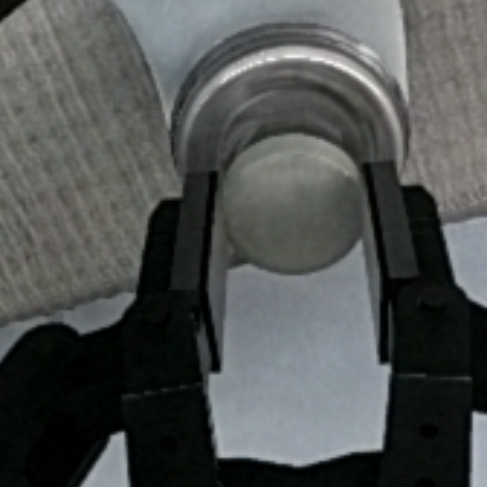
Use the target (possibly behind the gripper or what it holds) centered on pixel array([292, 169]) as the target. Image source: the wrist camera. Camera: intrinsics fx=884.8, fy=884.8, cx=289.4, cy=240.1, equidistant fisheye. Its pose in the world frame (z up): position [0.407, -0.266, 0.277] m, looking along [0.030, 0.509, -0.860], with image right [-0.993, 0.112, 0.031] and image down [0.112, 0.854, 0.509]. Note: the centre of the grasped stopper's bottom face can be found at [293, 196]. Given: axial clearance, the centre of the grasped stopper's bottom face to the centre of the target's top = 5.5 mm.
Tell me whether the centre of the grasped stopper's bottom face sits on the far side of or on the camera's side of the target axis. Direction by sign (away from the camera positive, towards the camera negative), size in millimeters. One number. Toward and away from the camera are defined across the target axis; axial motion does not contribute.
3.9
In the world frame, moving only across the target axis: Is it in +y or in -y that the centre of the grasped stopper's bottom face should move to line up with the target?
-y
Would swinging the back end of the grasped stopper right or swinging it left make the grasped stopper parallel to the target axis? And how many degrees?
right, 2°
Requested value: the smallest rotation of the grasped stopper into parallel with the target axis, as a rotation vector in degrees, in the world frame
[4, -2, 0]
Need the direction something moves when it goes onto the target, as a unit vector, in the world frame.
[0.00, 0.00, -1.00]
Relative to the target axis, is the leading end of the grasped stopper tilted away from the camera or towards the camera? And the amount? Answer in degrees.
towards, 4°
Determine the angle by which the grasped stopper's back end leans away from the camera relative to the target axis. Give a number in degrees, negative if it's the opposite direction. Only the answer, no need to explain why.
4
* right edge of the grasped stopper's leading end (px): [363, 192]
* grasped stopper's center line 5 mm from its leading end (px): [293, 209]
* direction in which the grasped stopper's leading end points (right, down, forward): [-0.01, -0.57, 0.82]
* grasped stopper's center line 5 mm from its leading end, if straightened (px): [293, 208]
